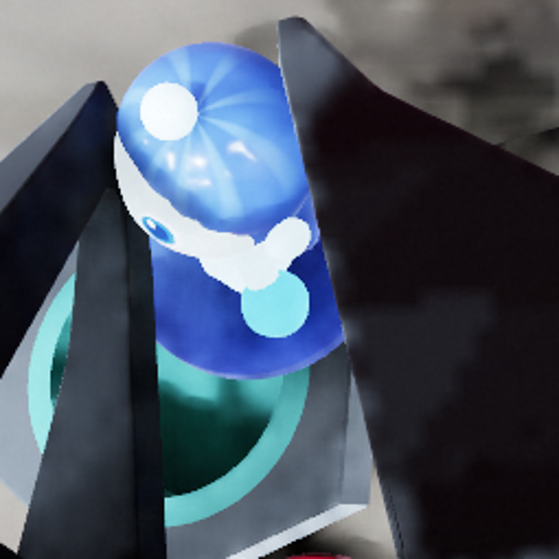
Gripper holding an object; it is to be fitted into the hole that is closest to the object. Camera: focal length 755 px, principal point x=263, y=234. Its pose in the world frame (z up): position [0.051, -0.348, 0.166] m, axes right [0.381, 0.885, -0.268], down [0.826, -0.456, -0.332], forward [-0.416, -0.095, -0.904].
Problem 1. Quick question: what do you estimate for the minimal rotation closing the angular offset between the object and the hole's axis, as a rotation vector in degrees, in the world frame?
[4, -3, 0]
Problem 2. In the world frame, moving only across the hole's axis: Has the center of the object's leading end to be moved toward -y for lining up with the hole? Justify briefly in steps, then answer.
Move to the right ≈ -20.7 mm, along [0.40, 0.92, 0.00]
Move toward the bottom of the picture ≈ 17.3 mm, along [0.92, -0.40, 0.00]
y: -20.7 × 0.92 + 17.3 × -0.4 = -26.0 mm
=> Yes
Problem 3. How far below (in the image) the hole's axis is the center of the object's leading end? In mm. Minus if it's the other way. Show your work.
Leading end at x=253, y=249, hole at x=162, y=365
Gap along the axis ≈ 10.9 mm
Pushed straight in, it lands at x=269, y=268
Its miss has a component of 90.4 px toward the top of the picture
Scale that way ≈ 5.23 px/mm
Offset = 90.4 / 5.23 = 17.3 mm
=> -17.3
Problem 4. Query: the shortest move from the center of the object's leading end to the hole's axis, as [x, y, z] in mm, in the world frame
[7.7, -25.8, 0.0]
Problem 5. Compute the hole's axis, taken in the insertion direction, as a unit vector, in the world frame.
[0.00, 0.00, -1.00]
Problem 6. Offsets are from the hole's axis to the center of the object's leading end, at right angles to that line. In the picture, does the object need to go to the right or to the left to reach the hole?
It needs to go to the left.
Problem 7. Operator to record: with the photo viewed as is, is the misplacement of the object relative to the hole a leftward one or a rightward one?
Rightward
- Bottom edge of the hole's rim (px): x=156, y=498
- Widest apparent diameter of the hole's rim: 256 px
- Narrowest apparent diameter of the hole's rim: 227 px
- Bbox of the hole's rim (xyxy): [50, 247, 283, 497]
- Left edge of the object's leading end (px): x=129, y=257
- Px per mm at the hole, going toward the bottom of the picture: 5.4
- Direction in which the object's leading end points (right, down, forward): [0.18, 0.32, 0.93]
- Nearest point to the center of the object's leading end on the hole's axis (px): x=138, y=354
